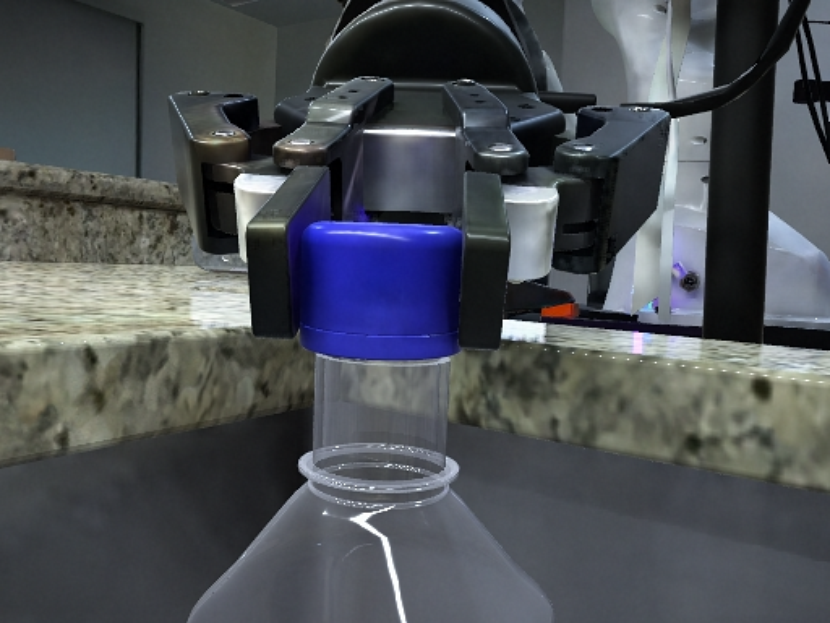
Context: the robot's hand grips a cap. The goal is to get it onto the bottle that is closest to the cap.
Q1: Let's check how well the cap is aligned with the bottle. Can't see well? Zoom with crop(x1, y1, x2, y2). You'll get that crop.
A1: crop(170, 180, 460, 470)
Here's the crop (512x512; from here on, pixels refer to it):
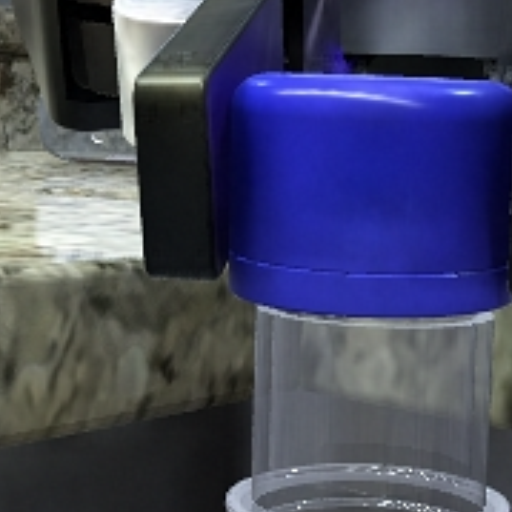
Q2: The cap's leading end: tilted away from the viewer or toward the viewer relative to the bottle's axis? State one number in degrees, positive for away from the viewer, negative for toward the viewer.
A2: +3
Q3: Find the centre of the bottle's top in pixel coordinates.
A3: (376, 309)
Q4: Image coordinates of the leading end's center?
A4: (373, 291)
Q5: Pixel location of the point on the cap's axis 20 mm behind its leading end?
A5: (379, 98)
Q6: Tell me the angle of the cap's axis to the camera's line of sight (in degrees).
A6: 80 deg
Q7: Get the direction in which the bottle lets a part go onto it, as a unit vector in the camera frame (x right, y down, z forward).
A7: [-0.05, 1.00, 0.07]
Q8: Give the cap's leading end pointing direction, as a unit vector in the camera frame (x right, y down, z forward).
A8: [-0.04, 0.99, 0.13]
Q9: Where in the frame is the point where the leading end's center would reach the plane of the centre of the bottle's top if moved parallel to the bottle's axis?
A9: (372, 313)
